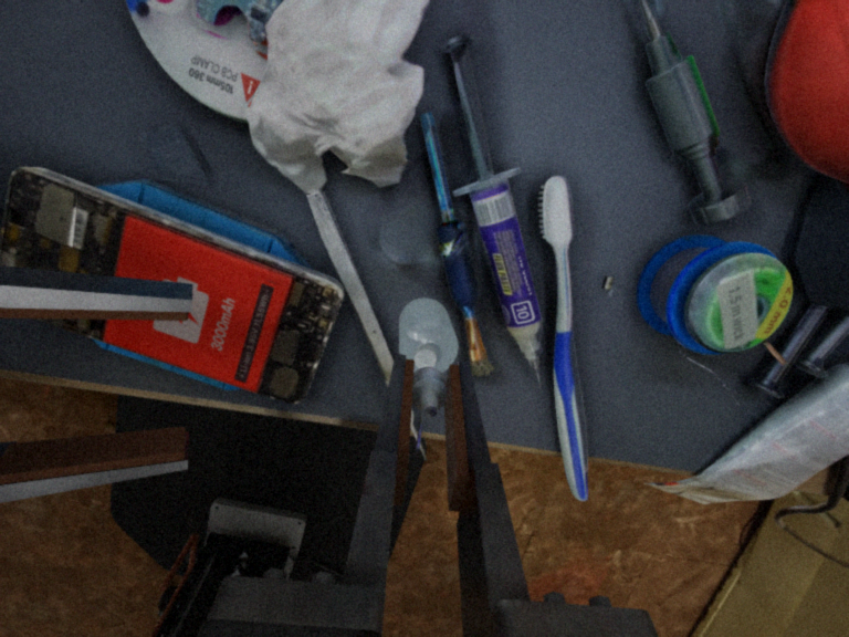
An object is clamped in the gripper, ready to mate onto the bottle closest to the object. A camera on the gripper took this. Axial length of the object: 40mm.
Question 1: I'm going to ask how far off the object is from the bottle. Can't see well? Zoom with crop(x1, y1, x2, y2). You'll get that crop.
crop(340, 320, 480, 460)
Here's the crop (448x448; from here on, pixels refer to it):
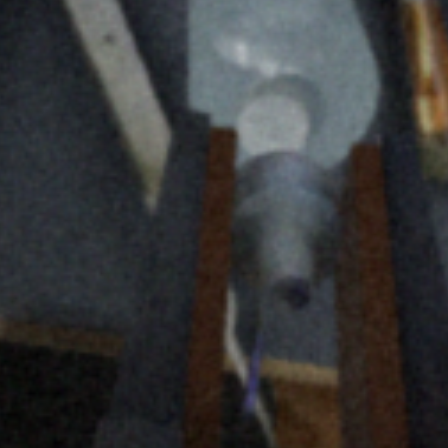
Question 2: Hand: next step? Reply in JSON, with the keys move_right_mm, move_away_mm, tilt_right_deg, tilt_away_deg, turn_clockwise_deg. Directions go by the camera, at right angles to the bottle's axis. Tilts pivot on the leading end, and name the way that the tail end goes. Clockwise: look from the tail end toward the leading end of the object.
{"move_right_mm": 0.0, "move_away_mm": 3.3, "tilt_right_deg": 1, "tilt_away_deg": 1, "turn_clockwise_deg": 0}
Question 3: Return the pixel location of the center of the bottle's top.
(272, 128)
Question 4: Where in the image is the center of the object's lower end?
(281, 202)
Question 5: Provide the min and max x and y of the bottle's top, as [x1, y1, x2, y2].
[236, 95, 308, 160]
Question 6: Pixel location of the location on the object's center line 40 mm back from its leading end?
(300, 420)
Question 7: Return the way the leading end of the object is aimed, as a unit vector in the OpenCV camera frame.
[-0.03, -0.31, 0.95]
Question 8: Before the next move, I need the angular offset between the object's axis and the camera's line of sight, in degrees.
27.1 degrees
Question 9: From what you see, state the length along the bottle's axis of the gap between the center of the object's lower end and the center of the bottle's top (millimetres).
27 mm
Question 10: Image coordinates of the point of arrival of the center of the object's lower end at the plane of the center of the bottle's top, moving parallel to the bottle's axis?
(270, 106)
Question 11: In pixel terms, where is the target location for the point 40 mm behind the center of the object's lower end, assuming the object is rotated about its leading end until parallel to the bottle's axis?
(306, 425)
